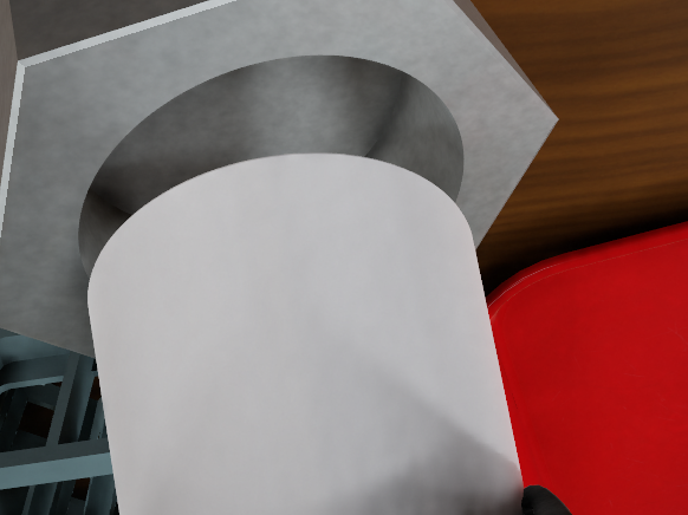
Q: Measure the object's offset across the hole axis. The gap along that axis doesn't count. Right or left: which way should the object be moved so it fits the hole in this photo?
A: right
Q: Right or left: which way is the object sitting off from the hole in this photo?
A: left
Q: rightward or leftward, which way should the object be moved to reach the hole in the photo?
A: rightward
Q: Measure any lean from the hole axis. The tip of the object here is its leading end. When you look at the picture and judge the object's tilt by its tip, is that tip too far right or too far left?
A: The tip is too far right.
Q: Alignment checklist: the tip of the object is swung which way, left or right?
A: right
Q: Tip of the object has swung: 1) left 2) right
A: 2
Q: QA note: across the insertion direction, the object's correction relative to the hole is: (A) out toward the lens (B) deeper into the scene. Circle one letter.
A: A
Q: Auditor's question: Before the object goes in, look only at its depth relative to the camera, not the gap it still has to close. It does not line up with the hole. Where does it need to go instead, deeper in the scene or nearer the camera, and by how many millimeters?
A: Nearer the camera, 6.3 mm
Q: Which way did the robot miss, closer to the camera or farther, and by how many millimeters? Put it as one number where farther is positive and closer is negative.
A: +6.3 mm
